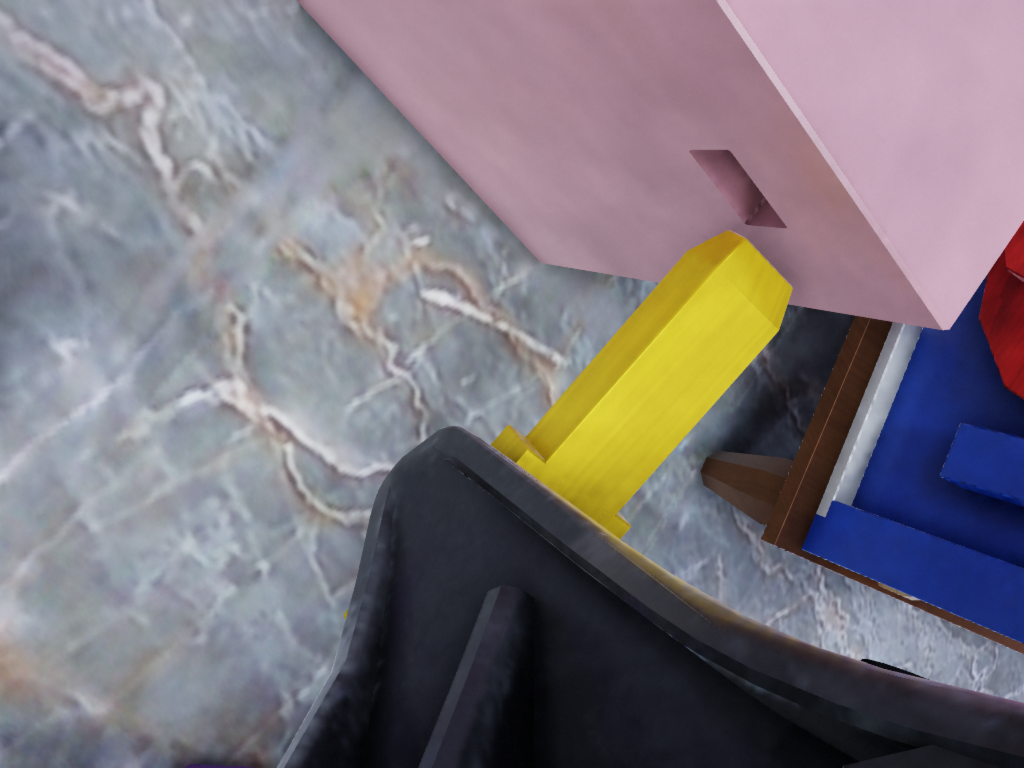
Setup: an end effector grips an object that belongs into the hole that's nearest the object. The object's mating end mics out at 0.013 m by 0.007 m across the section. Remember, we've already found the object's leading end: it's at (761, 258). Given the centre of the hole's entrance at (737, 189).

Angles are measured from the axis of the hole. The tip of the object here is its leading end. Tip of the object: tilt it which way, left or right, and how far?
5° to the left

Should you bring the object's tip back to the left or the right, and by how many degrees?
The left, 5°

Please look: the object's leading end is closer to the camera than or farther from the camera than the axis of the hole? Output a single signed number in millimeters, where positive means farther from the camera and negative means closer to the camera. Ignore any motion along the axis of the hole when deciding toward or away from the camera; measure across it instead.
-2.9

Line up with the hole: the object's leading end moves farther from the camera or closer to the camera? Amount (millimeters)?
farther, 2.9 mm

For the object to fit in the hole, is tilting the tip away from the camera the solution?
Yes

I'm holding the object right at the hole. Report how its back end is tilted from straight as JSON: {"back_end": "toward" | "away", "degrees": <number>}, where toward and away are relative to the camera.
{"back_end": "away", "degrees": 15}
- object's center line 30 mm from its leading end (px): (594, 449)
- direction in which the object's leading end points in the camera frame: [0.65, -0.75, -0.08]
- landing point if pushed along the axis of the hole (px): (793, 215)
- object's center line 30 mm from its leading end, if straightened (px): (613, 460)
